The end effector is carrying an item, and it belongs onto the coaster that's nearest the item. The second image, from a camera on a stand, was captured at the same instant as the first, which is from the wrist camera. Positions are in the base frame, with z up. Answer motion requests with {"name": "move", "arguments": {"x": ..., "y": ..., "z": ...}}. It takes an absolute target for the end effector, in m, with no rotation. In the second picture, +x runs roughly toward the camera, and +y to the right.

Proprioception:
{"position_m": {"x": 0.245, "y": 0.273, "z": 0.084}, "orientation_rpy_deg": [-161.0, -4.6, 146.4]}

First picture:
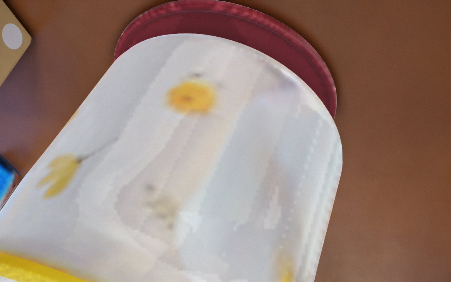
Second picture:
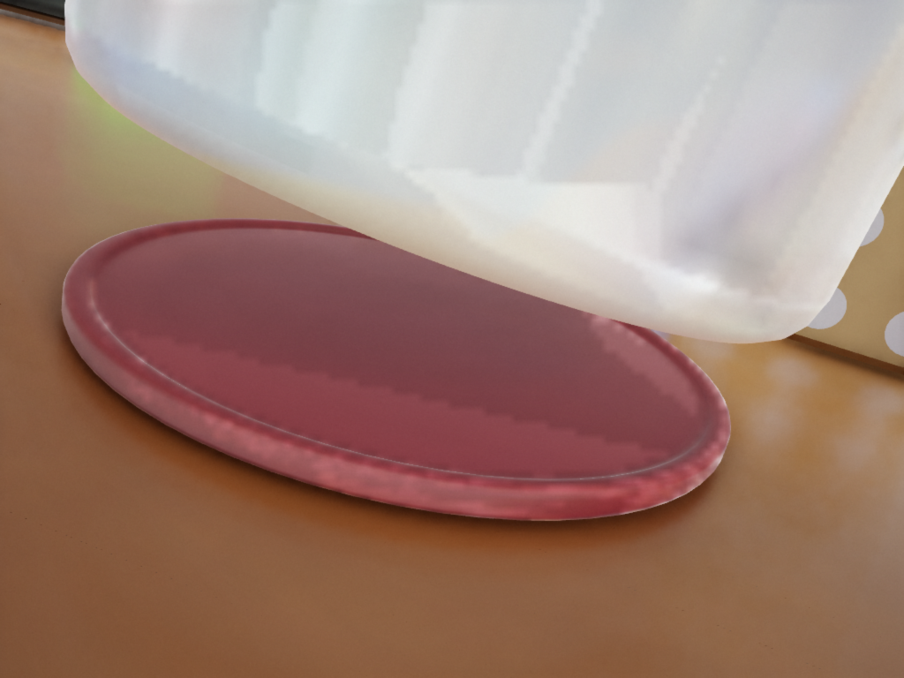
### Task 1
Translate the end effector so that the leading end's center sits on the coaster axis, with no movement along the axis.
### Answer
{"name": "move", "arguments": {"x": 0.238, "y": 0.273, "z": 0.084}}
